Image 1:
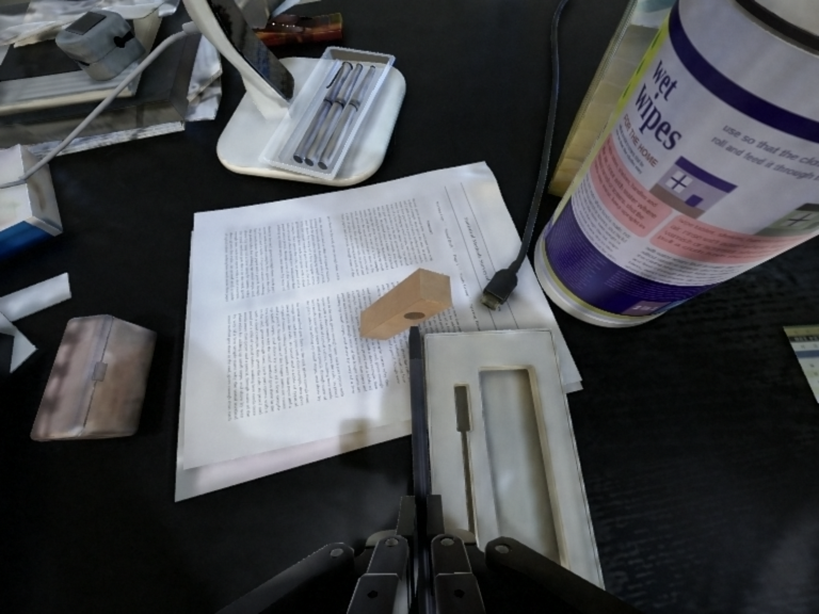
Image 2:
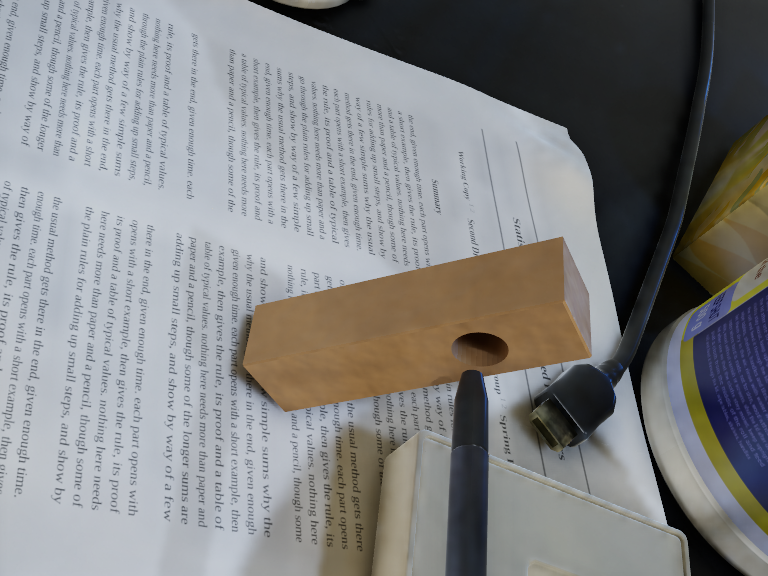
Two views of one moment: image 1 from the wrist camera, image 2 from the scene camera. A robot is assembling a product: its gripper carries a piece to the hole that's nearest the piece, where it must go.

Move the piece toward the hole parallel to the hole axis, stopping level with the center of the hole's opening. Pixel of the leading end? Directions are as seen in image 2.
[473, 353]
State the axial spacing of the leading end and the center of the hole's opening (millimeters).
5.5
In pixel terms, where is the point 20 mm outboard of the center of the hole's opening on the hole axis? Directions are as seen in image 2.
[476, 423]
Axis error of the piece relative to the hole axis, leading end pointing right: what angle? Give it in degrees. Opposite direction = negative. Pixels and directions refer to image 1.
-0.6
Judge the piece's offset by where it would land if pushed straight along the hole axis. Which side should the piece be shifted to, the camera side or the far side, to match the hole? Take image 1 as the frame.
The camera side, 2.0 mm.
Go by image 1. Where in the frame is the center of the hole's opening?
[414, 315]
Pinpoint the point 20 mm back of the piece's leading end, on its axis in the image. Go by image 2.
[469, 447]
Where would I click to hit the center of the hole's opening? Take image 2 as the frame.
[479, 349]
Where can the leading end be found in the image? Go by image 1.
[414, 325]
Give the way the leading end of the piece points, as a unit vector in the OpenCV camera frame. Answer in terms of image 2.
[0.08, -0.77, 0.63]
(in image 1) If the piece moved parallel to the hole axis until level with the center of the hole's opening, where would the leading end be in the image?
[413, 317]
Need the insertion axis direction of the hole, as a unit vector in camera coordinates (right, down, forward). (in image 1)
[-0.03, -0.93, 0.37]
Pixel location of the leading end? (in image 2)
[472, 372]
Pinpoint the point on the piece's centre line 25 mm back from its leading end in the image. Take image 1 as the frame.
[416, 366]
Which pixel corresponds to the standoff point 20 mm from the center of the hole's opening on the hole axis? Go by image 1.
[415, 347]
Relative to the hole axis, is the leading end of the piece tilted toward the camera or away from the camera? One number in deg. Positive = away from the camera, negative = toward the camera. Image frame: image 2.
-0.2
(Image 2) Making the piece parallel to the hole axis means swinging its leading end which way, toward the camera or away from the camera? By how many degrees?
0.2° away
